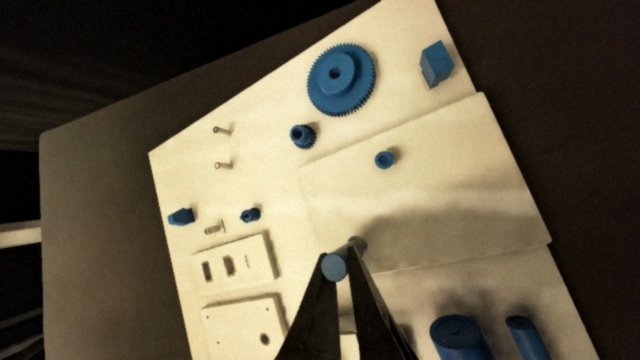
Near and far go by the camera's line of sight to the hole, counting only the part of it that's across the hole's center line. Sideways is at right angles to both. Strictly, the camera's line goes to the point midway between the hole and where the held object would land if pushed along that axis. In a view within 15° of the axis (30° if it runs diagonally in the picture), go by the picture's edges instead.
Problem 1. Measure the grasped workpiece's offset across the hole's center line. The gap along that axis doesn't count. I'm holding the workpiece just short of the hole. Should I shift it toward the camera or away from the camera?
I should shift it toward the camera.
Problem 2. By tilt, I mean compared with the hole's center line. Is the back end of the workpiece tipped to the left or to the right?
left
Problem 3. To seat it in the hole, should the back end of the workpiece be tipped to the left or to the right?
right
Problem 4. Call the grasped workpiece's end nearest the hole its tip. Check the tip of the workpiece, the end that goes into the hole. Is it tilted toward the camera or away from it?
Away from it
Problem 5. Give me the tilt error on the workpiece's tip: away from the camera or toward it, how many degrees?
Away from the camera, 5°
